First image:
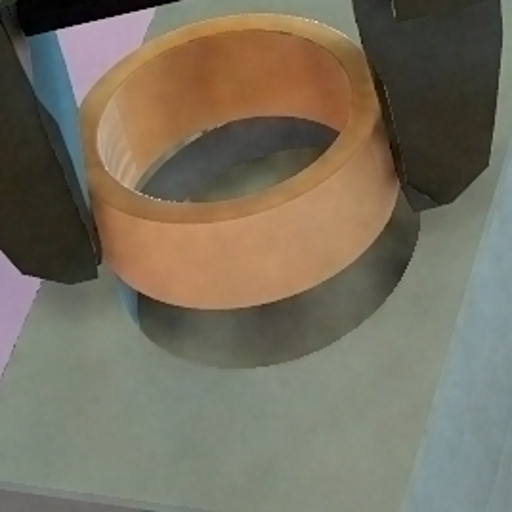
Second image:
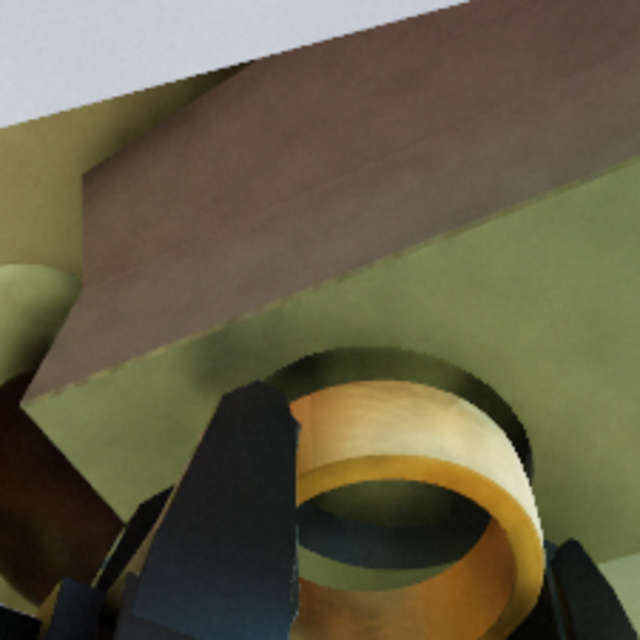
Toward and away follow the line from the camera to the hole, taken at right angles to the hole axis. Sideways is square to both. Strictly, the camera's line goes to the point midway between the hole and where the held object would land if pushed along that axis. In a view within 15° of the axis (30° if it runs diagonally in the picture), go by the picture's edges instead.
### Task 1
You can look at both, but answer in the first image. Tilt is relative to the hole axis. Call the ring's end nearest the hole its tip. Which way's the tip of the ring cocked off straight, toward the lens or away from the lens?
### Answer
Toward

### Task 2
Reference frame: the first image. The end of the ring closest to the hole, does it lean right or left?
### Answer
It leans left.

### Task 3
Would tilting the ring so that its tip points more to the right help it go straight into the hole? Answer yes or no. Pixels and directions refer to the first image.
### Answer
yes
